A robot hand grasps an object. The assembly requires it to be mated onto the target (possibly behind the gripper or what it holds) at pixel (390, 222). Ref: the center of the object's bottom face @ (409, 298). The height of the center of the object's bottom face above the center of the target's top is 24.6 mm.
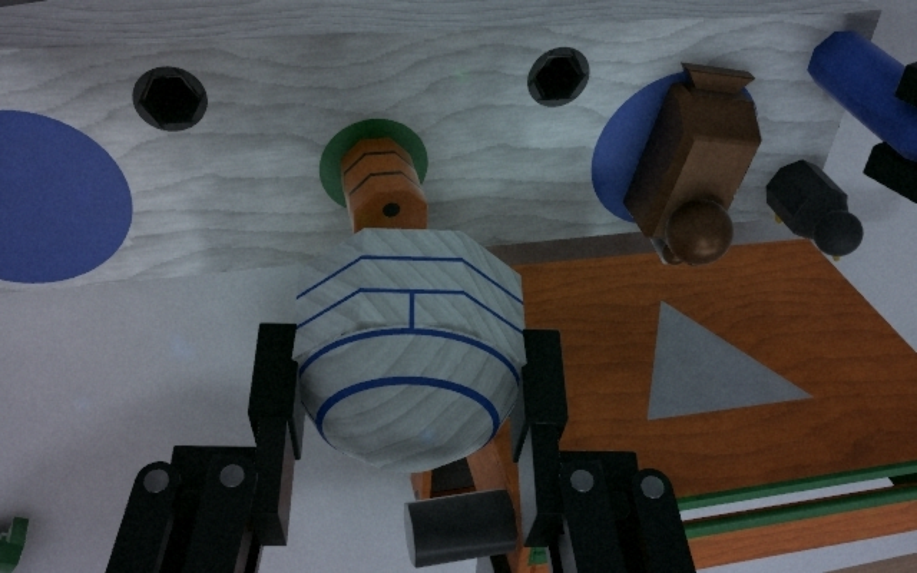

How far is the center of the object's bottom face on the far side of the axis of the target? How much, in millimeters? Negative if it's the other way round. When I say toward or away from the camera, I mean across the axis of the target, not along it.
-0.8
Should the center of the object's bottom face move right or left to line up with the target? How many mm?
0.5 mm right
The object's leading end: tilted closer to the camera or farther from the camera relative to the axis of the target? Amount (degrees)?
10 degrees closer
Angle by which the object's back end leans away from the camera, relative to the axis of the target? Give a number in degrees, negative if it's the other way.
10
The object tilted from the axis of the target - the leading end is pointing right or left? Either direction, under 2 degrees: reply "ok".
right
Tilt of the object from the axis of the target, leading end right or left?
right
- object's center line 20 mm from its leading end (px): (408, 395)
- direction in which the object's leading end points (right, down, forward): [-0.02, -0.79, 0.61]
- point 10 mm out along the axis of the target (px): (399, 252)
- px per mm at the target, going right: 5.0
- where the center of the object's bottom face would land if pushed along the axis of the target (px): (387, 219)
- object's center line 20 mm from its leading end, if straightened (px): (432, 377)
